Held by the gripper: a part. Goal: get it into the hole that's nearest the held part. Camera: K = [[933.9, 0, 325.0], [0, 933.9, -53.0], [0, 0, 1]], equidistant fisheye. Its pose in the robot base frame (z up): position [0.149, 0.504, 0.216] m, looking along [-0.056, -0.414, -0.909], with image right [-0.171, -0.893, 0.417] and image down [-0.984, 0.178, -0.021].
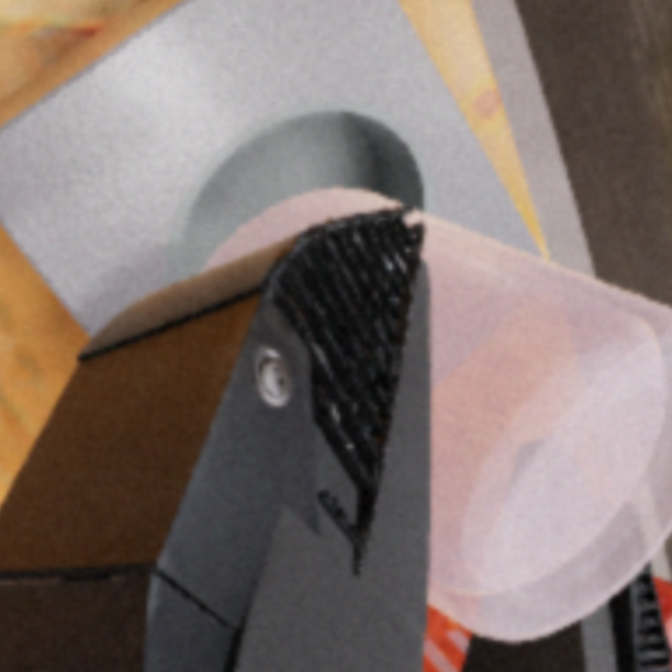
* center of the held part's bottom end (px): [307, 322]
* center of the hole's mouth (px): [307, 235]
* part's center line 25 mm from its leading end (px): [366, 357]
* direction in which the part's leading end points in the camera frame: [-0.47, 0.07, 0.88]
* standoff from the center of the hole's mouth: 30 mm
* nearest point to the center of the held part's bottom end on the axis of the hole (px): [362, 270]
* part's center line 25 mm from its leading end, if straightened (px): [359, 364]
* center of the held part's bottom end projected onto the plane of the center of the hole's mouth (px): [257, 280]
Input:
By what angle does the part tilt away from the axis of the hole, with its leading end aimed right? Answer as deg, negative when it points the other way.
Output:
-4
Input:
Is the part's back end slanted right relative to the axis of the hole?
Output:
yes
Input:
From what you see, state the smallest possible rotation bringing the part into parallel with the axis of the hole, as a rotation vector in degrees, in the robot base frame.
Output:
[-4, -2, 0]
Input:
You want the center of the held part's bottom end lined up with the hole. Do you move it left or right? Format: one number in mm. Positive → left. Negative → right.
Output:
-13
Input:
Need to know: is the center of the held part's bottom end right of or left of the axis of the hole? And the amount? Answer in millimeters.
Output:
left, 13 mm
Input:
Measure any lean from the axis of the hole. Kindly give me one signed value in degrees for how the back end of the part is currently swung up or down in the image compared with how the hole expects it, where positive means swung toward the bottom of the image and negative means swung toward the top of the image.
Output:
-3°
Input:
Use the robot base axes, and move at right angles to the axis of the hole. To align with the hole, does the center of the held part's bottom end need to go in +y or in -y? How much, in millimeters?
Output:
-y, 15 mm
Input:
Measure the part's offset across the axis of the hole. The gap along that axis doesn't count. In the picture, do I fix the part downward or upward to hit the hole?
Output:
Fix it upward in the picture.
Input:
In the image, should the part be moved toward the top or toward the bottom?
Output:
Top
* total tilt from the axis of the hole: 5 degrees
